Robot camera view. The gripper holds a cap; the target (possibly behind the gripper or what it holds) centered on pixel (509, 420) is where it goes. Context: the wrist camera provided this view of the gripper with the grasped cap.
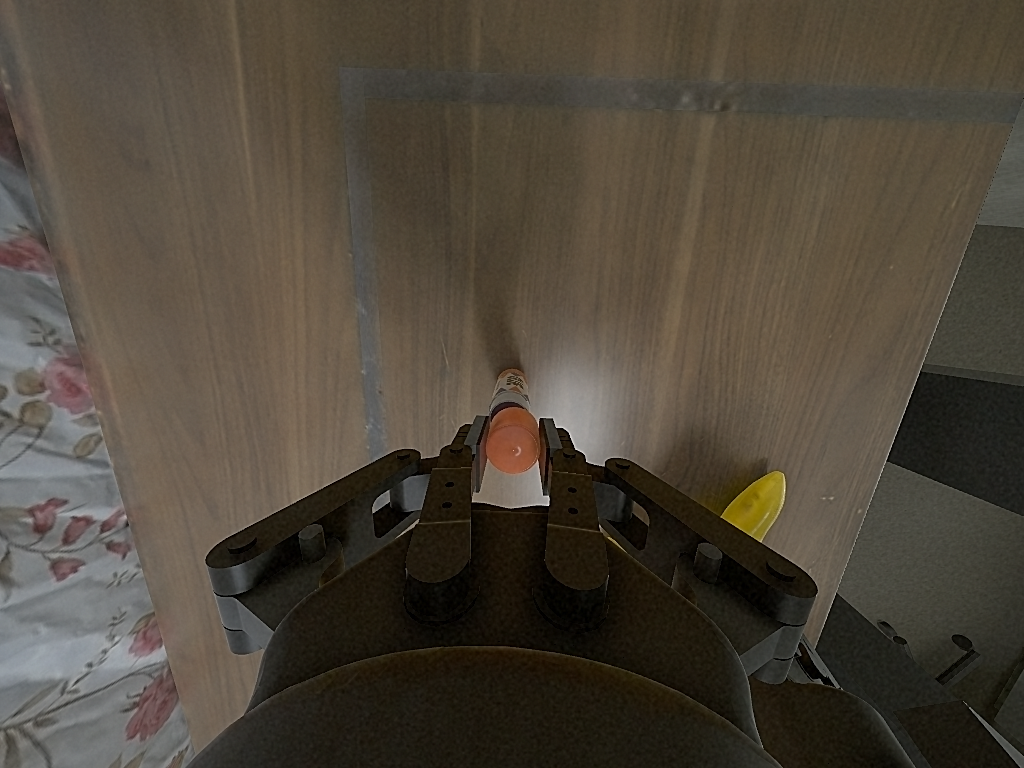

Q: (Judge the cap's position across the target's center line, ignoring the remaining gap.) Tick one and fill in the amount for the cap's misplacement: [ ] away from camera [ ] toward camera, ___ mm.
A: Away from camera, 2.0 mm
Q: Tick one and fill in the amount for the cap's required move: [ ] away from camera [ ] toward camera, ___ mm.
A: Toward camera, 2.0 mm
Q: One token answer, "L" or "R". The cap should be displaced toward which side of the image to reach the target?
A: L
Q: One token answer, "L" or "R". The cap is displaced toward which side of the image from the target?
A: R
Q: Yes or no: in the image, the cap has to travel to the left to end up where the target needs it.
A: Yes
